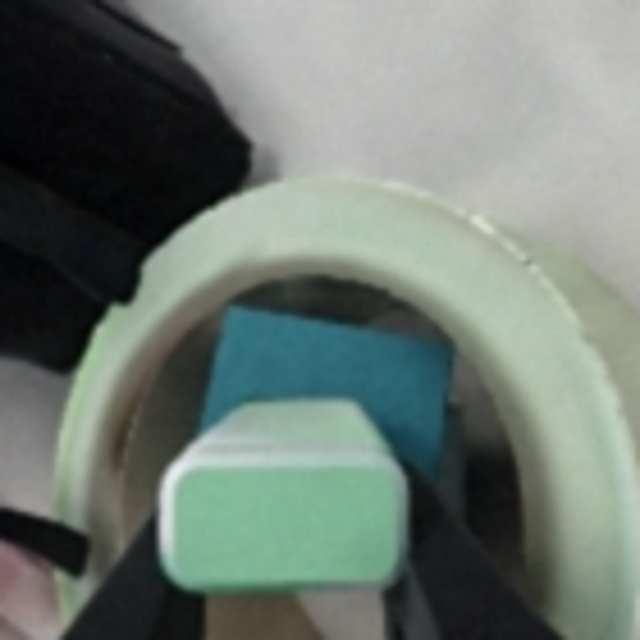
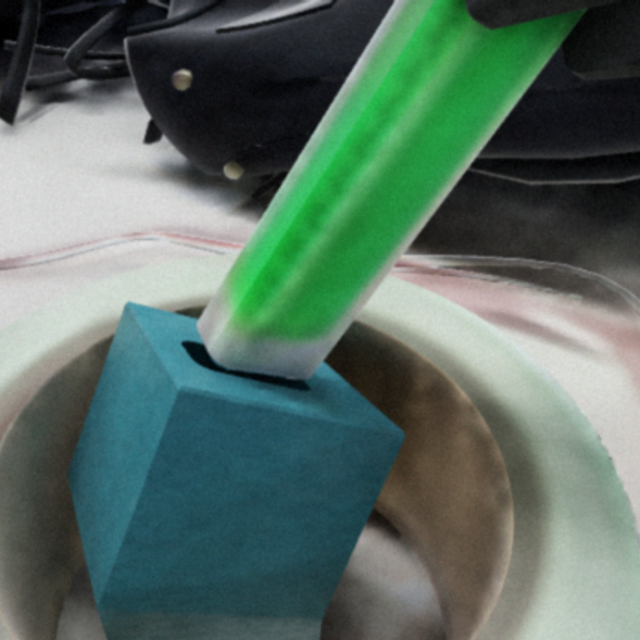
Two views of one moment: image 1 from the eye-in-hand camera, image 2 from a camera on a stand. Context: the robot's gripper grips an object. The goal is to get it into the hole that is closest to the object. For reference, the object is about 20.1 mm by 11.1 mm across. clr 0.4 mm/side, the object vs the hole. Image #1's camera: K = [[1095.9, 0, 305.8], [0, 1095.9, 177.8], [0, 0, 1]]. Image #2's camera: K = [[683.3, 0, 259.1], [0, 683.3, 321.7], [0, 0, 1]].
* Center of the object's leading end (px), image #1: [300, 436]
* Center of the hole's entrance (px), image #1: [297, 441]
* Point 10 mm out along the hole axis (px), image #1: [296, 424]
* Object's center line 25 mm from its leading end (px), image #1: [297, 450]
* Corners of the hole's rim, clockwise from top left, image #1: [240, 393], [368, 416], [356, 491], [224, 466]
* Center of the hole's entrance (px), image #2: [246, 365]
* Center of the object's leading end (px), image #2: [252, 354]
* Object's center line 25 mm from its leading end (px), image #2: [339, 227]
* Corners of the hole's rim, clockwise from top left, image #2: [176, 337], [287, 364], [317, 394], [197, 367]
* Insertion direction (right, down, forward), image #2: [-0.36, 0.91, 0.21]
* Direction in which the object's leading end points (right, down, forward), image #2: [-0.50, 0.74, 0.45]
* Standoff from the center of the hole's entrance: 1.9 mm
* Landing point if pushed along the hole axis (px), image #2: [248, 365]
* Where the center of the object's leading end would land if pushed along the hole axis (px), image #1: [300, 439]
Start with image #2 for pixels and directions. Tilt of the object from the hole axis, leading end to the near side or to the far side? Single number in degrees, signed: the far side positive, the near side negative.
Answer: 15
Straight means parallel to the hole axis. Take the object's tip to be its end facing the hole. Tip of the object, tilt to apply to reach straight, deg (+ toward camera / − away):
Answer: 15°
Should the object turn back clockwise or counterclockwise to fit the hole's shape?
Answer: clockwise
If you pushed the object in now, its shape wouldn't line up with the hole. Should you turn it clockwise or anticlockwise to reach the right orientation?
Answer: Turn it clockwise.
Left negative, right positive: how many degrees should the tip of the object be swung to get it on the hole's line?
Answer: 11°
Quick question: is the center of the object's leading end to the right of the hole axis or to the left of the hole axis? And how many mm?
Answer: 0.2 mm right
